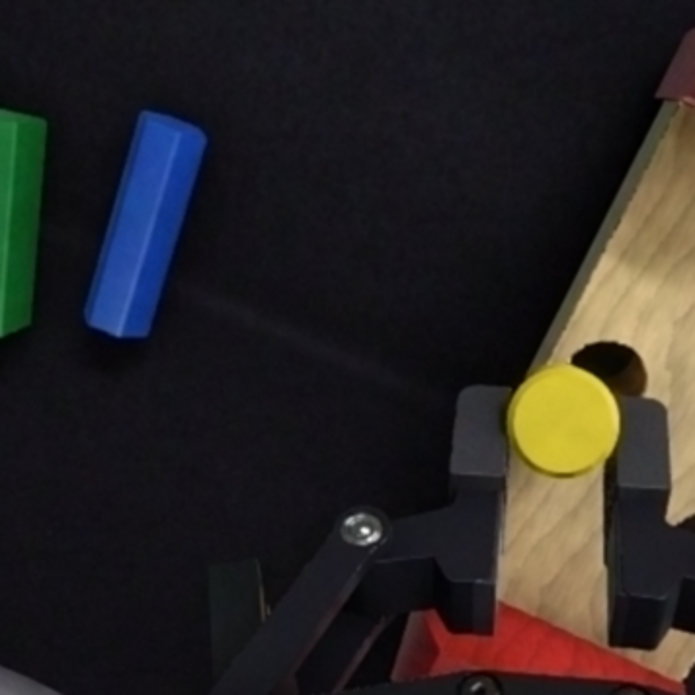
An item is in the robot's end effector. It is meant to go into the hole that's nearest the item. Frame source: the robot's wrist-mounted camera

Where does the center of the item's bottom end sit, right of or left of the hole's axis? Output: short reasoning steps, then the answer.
Leading end at (557, 403), hole at (605, 380)
Gap along the axis ≈ 7.8 mm
Pushed straight in, it lands at (557, 392)
Its miss has a component of 48.2 px left
Scale that way ≈ 5.01 px/mm
Offset = 48.2 / 5.01 = 9.6 mm
=> left

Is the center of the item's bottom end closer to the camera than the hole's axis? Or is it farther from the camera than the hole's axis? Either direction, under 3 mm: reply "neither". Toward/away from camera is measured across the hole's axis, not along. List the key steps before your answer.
Leading end at (557, 403), hole at (605, 380)
Gap along the axis ≈ 7.8 mm
Pushed straight in, it lands at (557, 392)
Its miss has a component of 8.8 px farther from the camera
Scale that way ≈ 4.8 px/mm
Offset = 8.8 / 4.8 = 1.8 mm
=> neither

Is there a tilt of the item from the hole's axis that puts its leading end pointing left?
yes

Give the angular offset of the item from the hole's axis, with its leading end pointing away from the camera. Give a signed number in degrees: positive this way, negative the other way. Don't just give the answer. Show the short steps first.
If it were straight, the item would be seen about 17° from end-on
It's seen about 3° from end-on
Its rear end leans 17 - 3 = 14° closer to the camera, so its leading end points farther from the camera
=> +14

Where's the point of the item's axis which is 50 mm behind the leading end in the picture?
(562, 421)

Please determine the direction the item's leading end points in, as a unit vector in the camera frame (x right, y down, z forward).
[0.03, -0.03, 1.00]
